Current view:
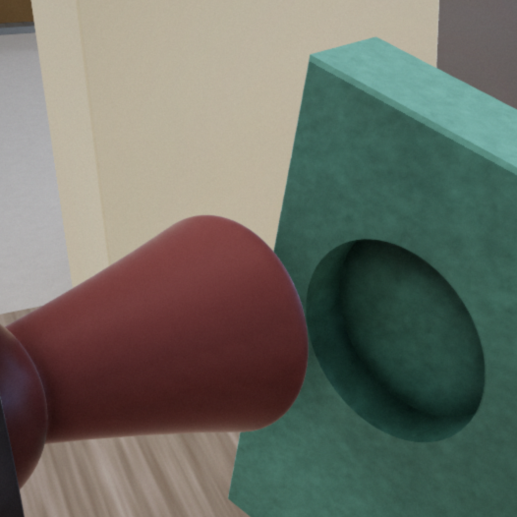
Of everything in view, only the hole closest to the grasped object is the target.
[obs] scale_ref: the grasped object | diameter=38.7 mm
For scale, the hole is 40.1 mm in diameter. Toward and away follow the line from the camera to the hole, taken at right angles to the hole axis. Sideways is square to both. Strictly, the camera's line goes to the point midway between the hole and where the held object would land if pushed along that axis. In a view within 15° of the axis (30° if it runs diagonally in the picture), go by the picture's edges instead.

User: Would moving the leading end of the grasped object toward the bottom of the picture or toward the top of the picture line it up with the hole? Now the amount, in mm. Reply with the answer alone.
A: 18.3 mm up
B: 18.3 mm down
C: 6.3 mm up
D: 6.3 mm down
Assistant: B
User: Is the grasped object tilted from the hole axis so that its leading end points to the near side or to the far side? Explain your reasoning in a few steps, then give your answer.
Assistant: Leading end at [231, 321]
30 mm back along its center line: [84, 373]
If it were straight, that would be at [88, 398]
The difference has a component of 8.2 px to the near side
At about 3.35 px/mm, that's 8.2 / 3.35 = 2.4 mm
Its rear end leans asin(2.4 / 30) = 5° that way, so its leading end points to the far side
Final answer: far side
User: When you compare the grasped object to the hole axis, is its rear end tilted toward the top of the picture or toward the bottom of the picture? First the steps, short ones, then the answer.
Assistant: Leading end at [231, 321]
30 mm back along its center line: [84, 373]
If it were straight, that would be at [88, 398]
The difference has a component of 22.6 px toward the top of the picture
At about 6.62 px/mm, that's 22.6 / 6.62 = 3.4 mm
Its rear end leans asin(3.4 / 30) = 7° that way, so its leading end points toward the bottom of the picture
Final answer: up
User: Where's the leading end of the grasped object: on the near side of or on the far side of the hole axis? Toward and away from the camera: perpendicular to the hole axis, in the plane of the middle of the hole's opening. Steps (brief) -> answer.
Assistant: Leading end at [231, 321], hole at [390, 343]
Gap along the axis ≈ 17.7 mm
Pushed straight in, it lands at [298, 284]
Its miss has a component of 47.8 px to the far side
Scale that way ≈ 3.67 px/mm
Offset = 47.8 / 3.67 = 13.0 mm
Final answer: far side
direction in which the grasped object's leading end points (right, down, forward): [0.55, -0.21, 0.81]
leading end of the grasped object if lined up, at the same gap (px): [327, 387]
